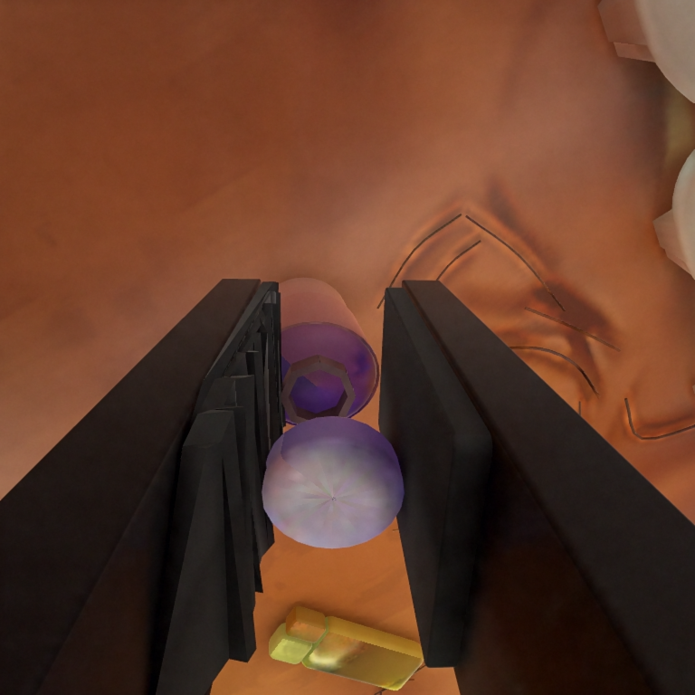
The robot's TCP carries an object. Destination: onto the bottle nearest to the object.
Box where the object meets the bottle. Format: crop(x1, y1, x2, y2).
crop(230, 340, 450, 560)
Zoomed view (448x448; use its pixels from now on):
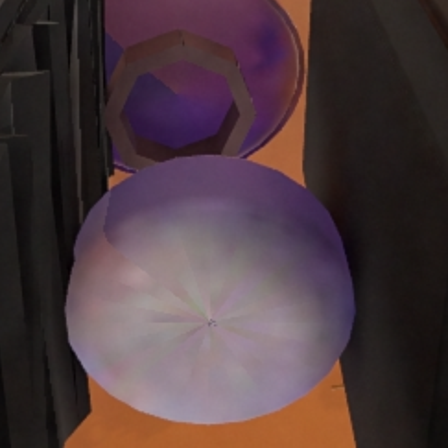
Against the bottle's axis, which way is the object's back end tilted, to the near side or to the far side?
near side
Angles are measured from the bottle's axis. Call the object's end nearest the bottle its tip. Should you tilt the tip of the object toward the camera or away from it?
toward
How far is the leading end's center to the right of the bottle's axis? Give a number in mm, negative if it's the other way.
0
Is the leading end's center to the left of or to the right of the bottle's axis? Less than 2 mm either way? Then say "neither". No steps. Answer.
neither
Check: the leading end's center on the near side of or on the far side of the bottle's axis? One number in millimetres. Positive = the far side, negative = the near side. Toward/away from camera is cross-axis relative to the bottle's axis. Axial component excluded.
0
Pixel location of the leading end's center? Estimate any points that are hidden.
(209, 256)
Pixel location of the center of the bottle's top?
(180, 115)
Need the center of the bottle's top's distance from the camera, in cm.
8.2 cm
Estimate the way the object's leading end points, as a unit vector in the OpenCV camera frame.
[-0.04, -0.28, 0.96]
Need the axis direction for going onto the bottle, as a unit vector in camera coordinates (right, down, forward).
[-0.13, -0.34, 0.93]
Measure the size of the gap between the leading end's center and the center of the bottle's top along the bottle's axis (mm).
21 mm
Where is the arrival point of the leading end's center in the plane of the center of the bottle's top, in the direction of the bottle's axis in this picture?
(185, 117)
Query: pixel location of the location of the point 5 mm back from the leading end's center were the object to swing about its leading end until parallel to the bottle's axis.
(217, 303)
